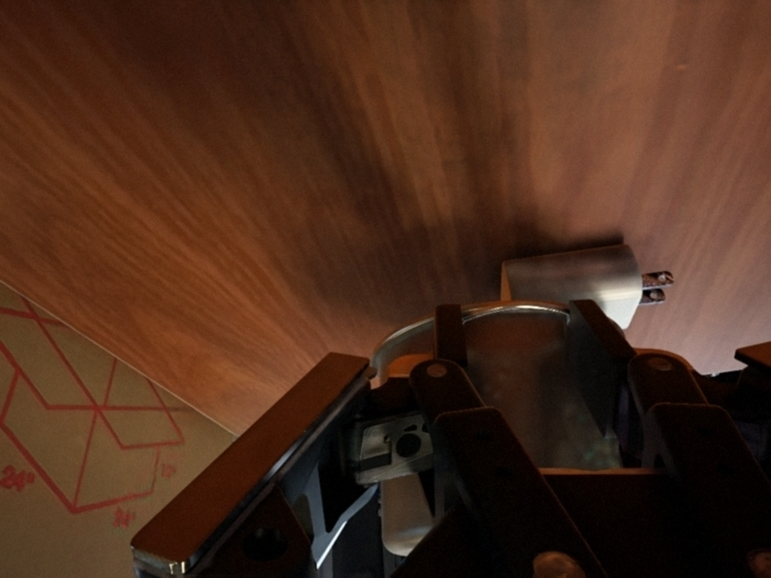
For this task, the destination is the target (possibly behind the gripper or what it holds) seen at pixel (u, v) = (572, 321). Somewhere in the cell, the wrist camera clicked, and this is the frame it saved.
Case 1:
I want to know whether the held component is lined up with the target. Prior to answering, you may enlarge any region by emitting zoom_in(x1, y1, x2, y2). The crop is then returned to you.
zoom_in(260, 90, 690, 520)
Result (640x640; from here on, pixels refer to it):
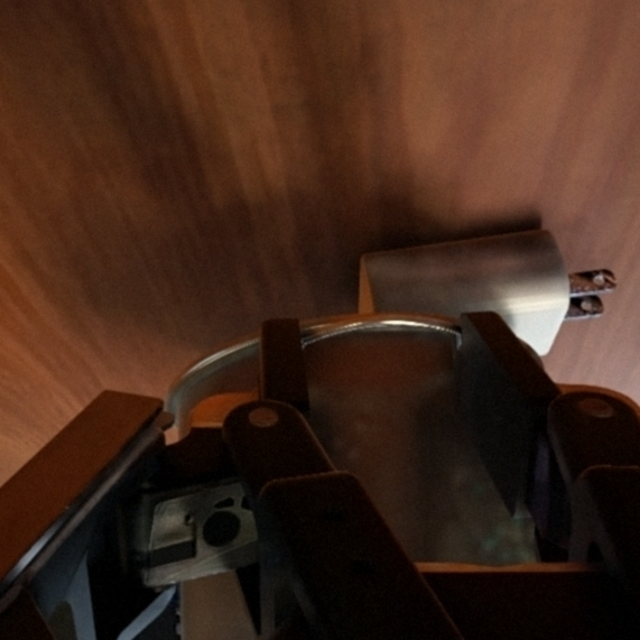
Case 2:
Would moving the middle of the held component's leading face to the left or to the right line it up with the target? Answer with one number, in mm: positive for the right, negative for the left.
32.0
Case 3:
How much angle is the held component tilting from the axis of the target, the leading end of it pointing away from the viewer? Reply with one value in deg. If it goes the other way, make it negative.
-3
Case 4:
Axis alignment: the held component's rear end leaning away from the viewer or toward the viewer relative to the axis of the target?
Away
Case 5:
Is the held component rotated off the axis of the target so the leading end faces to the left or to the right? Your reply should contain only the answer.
Right
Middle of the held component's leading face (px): (348, 396)
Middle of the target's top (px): (465, 343)
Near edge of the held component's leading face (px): (314, 315)
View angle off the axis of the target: 64 degrees
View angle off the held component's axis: 69 degrees
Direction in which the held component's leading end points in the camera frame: [-0.02, -0.88, 0.48]
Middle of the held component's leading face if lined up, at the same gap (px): (474, 375)
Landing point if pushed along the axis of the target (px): (342, 365)
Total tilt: 5 degrees
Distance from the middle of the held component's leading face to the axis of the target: 32.1 mm
